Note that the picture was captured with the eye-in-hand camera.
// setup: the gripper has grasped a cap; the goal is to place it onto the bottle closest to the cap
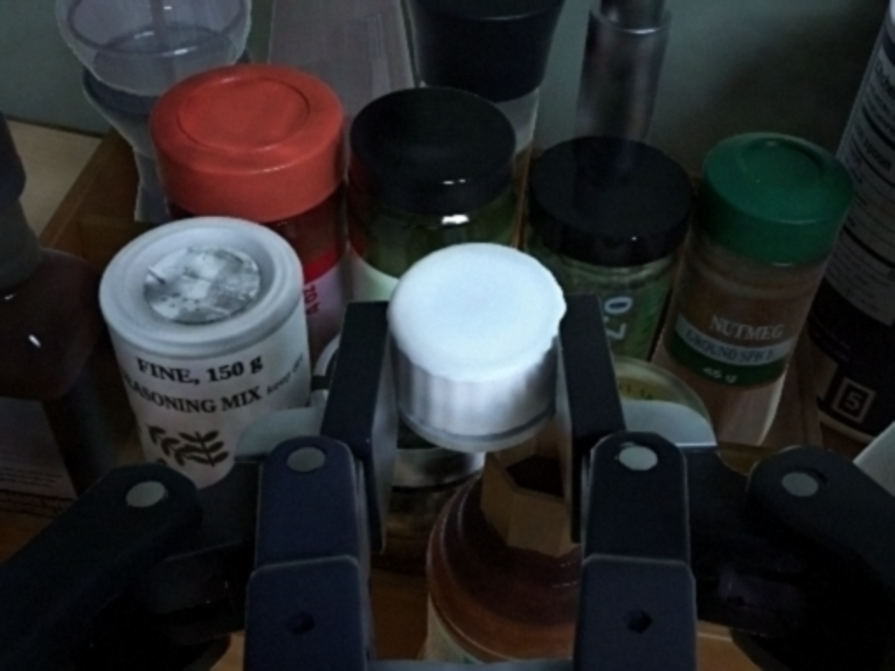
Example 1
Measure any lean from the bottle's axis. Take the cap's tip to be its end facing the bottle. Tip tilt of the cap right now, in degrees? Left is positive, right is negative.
-3°
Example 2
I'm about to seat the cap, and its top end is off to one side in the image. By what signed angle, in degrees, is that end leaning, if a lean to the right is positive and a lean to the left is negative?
-3°
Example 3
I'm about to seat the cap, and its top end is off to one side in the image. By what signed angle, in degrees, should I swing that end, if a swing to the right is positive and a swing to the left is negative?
3°
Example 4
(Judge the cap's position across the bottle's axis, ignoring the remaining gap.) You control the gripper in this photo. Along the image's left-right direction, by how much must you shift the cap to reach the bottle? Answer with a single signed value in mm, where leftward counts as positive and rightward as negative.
-14.5 mm
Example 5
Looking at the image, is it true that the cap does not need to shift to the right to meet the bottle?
No
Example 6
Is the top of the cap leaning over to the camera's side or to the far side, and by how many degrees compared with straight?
To the camera's side, 7 degrees.
